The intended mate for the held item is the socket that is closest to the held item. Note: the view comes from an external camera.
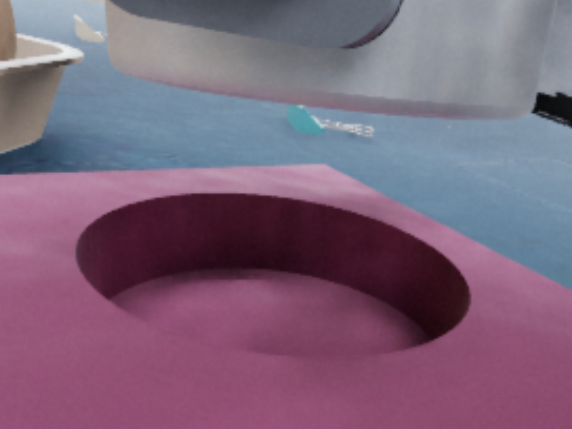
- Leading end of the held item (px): (328, 91)
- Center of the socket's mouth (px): (285, 256)
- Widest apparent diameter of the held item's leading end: 423 px
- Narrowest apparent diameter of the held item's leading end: 30 px
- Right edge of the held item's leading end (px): (523, 113)
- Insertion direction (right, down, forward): [-0.19, 0.88, 0.45]
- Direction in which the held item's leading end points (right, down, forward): [-0.11, 0.92, 0.38]
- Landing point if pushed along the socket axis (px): (304, 260)
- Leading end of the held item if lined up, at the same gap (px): (307, 86)
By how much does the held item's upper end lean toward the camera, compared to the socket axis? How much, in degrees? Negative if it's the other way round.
-5
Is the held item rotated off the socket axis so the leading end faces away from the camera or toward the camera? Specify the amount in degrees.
5° toward
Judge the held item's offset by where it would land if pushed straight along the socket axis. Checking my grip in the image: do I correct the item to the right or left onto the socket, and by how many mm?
Left, 2.5 mm
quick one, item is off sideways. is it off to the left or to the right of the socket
to the right
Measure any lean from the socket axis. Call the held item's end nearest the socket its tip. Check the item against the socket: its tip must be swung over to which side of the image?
Left
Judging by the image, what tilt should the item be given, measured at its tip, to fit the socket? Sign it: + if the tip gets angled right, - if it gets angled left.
-4°
